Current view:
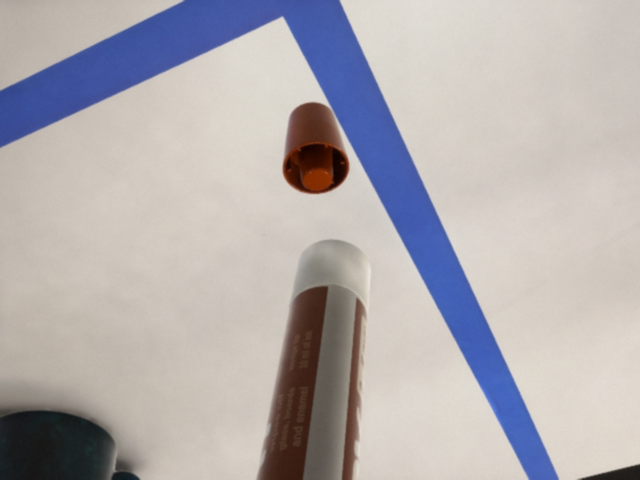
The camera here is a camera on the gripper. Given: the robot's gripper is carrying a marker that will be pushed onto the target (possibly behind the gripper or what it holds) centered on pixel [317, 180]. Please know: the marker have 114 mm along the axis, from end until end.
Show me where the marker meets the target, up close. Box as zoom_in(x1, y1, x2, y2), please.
zoom_in(200, 120, 490, 410)
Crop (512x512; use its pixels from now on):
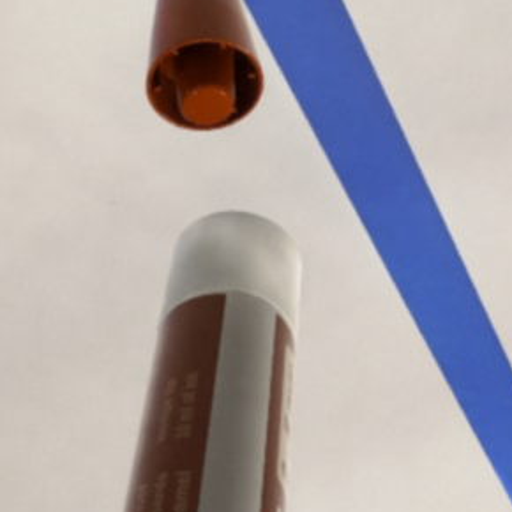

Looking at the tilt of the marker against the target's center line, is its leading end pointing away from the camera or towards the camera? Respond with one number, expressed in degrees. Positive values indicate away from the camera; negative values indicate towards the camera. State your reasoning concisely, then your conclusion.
If it were straight, the marker would be seen about 47° from end-on
It's seen about 38° from end-on
Its tail end leans 47 - 38 = 9° towards the camera, so its leading end points away from the camera
So: +9

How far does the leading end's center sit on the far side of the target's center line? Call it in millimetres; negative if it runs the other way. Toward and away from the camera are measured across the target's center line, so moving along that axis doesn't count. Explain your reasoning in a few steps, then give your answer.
Leading end at (236, 262), target at (206, 107)
Gap along the axis ≈ 35.6 mm
Pushed straight on, it lands at (220, 96)
Its miss has a component of 9.7 px towards the camera
Scale that way ≈ 4.88 px/mm
Offset = 9.7 / 4.88 = 2.0 mm
So: -2.0

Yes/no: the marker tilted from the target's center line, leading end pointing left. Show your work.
Leading end at (236, 262)
30 mm back along its center line: (216, 420)
If it were straight, that would be at (254, 445)
The difference has a component of 35.3 px left
At about 8.44 px/mm, that's 35.3 / 8.44 = 4.2 mm
Its tail end leans asin(4.2 / 30) = 8° that way, so its leading end points right
So: No

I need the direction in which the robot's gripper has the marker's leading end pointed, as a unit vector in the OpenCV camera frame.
[0.09, -0.58, 0.81]

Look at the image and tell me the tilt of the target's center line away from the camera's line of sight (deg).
40°
